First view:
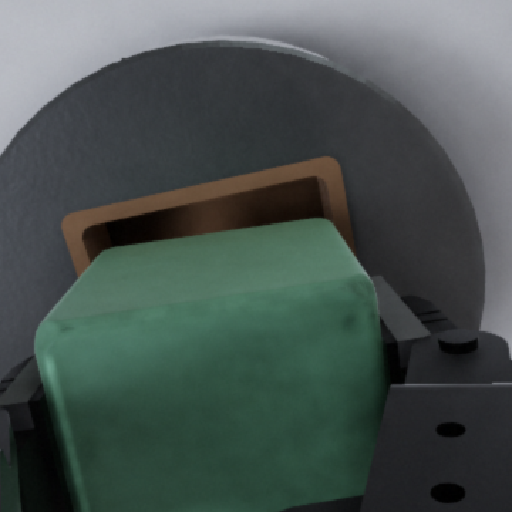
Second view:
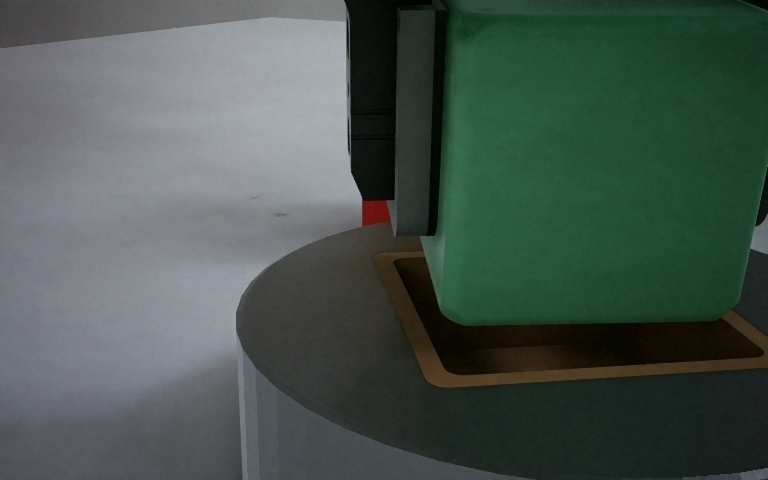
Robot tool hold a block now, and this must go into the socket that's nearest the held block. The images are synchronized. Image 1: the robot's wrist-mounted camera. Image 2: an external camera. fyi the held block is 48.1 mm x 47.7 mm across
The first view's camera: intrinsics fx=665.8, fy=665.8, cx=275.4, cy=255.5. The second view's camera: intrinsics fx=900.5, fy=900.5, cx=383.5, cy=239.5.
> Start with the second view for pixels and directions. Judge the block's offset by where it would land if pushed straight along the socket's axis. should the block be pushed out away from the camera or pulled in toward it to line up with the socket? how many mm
pulled in toward the camera, 3.2 mm
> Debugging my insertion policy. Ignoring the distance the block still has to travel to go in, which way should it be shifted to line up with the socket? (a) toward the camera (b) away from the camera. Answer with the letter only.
a
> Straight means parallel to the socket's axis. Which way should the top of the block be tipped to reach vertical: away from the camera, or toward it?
away
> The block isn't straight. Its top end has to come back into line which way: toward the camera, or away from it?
away
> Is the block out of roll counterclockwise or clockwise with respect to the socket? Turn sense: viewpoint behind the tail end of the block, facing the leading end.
clockwise
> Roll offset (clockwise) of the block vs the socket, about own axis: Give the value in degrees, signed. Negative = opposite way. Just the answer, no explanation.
4
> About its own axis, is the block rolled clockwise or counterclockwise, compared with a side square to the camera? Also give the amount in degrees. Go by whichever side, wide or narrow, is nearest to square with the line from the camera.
17 degrees counterclockwise
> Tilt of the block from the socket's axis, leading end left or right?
left
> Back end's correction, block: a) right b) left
b
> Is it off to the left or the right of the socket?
left
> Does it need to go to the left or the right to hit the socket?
right
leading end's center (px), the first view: [233, 339]
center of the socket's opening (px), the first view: [230, 313]
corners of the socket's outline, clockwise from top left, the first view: [78, 228], [324, 173], [365, 388], [148, 436]
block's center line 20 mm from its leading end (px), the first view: [231, 379]
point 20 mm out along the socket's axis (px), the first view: [231, 357]
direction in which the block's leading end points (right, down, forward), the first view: [-0.05, -0.24, 0.97]
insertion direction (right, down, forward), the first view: [-0.07, -0.34, 0.94]
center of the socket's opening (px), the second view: [557, 301]
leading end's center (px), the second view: [555, 262]
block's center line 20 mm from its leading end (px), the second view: [566, 157]
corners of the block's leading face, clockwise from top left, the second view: [411, 212], [638, 210], [738, 325], [443, 331]
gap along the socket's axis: 6.2 mm
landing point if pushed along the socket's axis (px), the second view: [552, 294]
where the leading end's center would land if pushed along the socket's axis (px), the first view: [232, 326]
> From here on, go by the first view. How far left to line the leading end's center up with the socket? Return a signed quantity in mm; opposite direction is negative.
0.4
